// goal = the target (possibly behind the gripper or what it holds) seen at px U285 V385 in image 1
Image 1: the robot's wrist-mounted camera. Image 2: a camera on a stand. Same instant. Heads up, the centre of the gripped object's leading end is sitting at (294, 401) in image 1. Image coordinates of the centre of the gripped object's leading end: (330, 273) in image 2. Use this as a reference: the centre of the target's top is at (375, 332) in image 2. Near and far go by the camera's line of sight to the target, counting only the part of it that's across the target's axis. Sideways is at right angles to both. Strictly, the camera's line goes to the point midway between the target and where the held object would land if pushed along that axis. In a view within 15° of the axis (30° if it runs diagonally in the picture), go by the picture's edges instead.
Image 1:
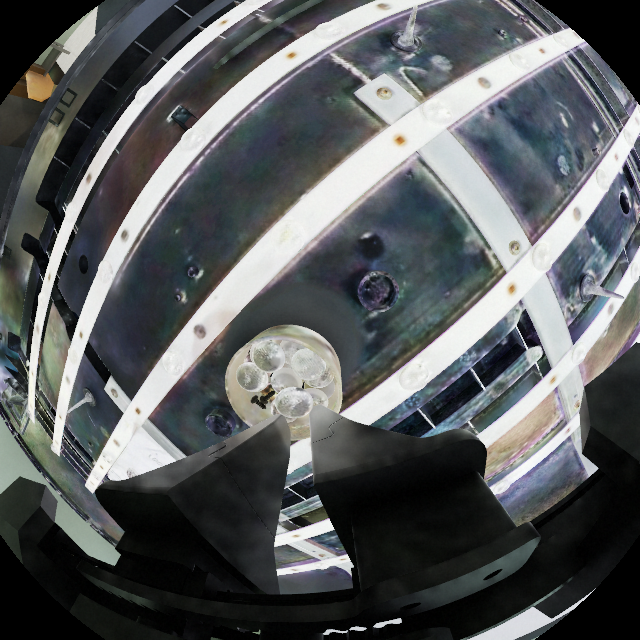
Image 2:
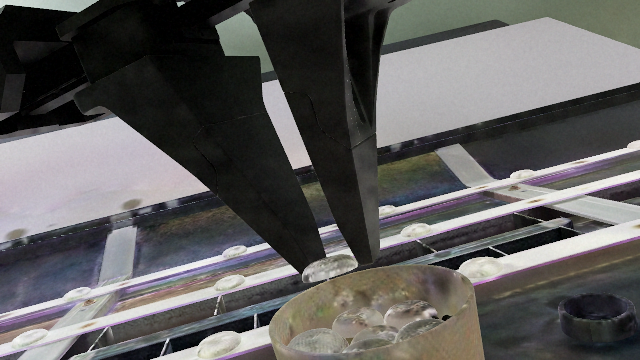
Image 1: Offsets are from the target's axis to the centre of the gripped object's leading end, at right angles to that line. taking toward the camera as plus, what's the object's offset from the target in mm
+5.4 mm
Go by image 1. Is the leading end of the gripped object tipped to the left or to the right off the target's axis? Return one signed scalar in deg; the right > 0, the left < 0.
-11.1
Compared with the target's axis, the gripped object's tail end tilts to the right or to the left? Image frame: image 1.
right
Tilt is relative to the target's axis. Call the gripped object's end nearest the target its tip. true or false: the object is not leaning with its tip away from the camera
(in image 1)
true
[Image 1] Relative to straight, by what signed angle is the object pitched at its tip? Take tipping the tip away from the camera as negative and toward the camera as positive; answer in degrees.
+3.1°
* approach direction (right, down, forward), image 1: [0.09, -0.26, 0.96]
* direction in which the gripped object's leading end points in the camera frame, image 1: [-0.07, -0.37, 0.93]
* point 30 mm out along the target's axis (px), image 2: (350, 225)
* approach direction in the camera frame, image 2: [0.23, 0.96, 0.12]
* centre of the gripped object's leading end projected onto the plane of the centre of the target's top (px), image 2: (346, 335)
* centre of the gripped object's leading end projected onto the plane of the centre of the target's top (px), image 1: (300, 381)
